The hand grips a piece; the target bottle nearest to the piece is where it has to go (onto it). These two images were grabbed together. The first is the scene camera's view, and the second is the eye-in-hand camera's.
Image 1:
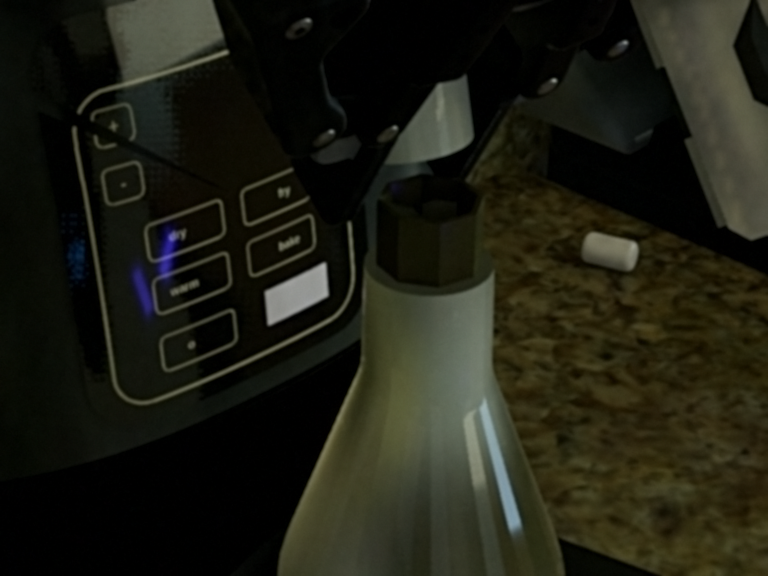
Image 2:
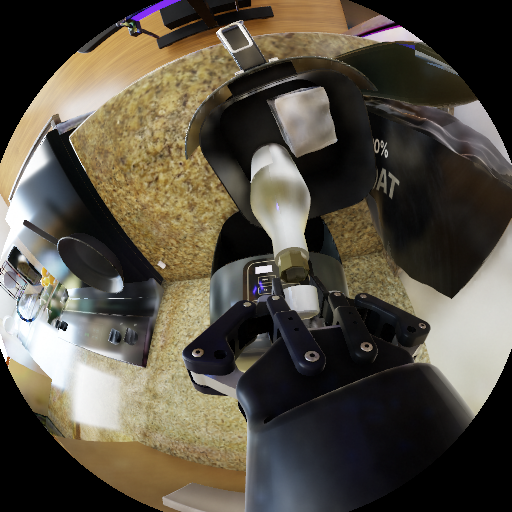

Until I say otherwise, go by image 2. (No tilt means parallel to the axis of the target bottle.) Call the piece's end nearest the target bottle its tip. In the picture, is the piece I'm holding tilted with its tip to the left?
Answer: No

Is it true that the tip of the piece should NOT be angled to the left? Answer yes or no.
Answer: no

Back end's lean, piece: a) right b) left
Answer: b

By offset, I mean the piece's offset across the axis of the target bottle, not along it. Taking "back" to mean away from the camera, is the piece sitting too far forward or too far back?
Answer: too far back

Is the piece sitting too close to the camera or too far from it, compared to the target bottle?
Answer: Too far

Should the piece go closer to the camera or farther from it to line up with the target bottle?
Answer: Closer

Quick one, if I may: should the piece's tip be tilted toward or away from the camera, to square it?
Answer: Away
